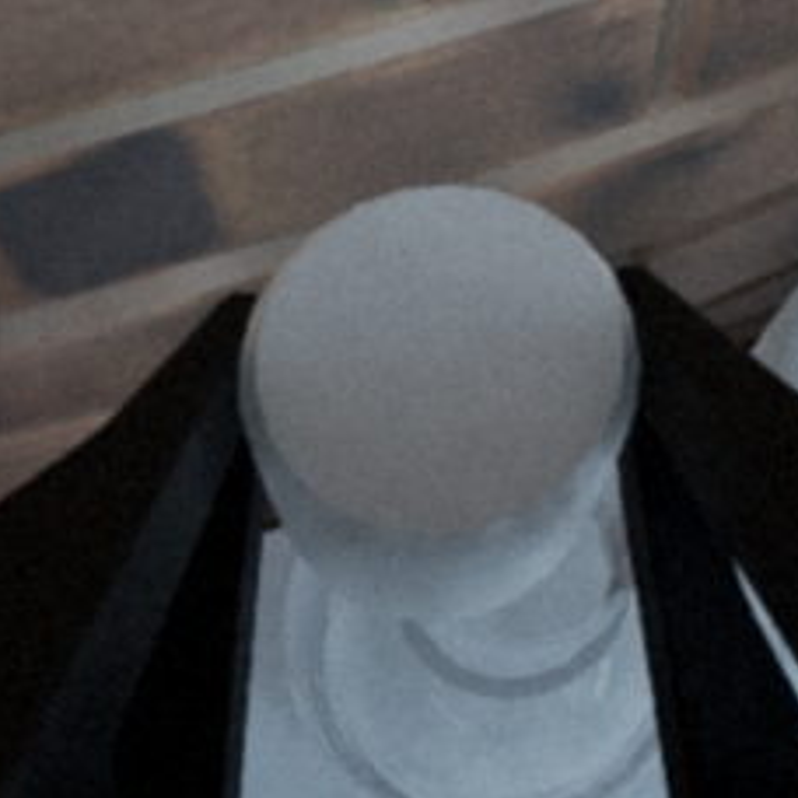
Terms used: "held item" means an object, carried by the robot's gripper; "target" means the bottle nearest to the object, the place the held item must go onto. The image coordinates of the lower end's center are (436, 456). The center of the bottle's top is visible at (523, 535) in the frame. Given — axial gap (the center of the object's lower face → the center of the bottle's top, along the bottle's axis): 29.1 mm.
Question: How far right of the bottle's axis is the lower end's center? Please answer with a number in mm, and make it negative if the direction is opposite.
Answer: -11.2
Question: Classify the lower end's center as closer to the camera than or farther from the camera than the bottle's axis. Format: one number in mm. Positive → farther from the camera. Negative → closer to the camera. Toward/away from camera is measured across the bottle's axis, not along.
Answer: 0.4
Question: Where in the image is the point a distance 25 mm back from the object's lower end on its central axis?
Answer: (439, 370)
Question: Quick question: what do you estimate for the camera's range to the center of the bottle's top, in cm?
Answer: 15.3 cm
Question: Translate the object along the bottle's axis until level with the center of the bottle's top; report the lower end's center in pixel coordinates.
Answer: (438, 524)
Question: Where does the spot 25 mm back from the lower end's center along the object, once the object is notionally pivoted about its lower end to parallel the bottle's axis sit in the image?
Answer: (434, 368)
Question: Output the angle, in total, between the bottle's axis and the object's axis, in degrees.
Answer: 1 degree
